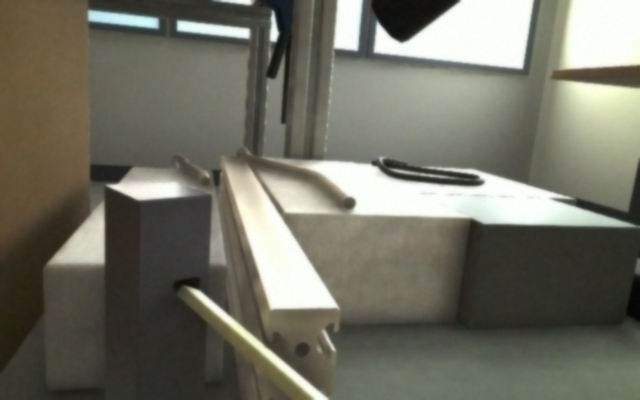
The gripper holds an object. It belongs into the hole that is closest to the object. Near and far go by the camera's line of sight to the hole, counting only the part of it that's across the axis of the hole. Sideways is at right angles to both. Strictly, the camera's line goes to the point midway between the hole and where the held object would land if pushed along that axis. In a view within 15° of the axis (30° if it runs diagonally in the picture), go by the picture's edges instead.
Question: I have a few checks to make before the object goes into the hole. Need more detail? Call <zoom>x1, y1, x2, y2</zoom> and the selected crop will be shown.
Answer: <zoom>150, 230, 250, 330</zoom>
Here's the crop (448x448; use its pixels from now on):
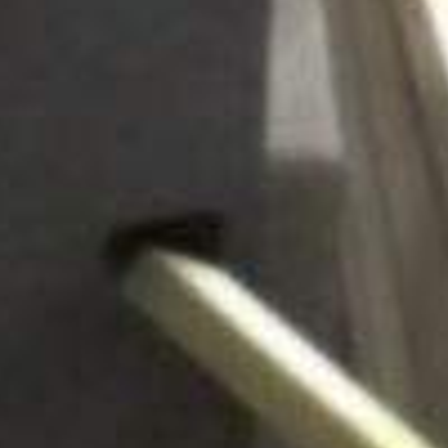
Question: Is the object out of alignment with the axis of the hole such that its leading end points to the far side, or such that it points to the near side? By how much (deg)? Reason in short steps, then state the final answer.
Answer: If it were straight, the object would be seen about 37° from end-on
It's seen about 40° from end-on
Its back end leans 40 - 37 = 3° to the far side, so its leading end points to the near side
Answer: Near side, 3 deg
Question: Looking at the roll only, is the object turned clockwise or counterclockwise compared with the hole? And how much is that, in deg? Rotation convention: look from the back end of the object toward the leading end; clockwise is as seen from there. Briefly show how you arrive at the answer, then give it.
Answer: Across its leading end, its midline runs from [155, 301] to [181, 254]
Matched to the hole, that would run from [166, 301] to [170, 254]
So it's rolled about 27° clockwise
Answer: Clockwise, 27 deg
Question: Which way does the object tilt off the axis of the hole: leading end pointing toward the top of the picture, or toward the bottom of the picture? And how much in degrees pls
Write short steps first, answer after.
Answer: Leading end at [168, 278]
20 mm back along its center line: [310, 402]
If it were straight, that would be at [315, 373]
The difference has a component of 27.1 px toward the bottom of the picture
At about 15.21 px/mm, that's 27.1 / 15.21 = 1.8 mm
Its back end leans asin(1.8 / 20) = 5° that way, so its leading end points toward the top of the picture
Answer: Up, 5 deg
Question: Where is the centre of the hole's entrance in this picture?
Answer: [163, 257]
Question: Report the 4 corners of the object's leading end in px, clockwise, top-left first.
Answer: [140, 241], [221, 266], [196, 313], [113, 289]
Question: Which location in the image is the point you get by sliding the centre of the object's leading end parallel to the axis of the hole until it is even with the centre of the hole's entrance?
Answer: [153, 268]
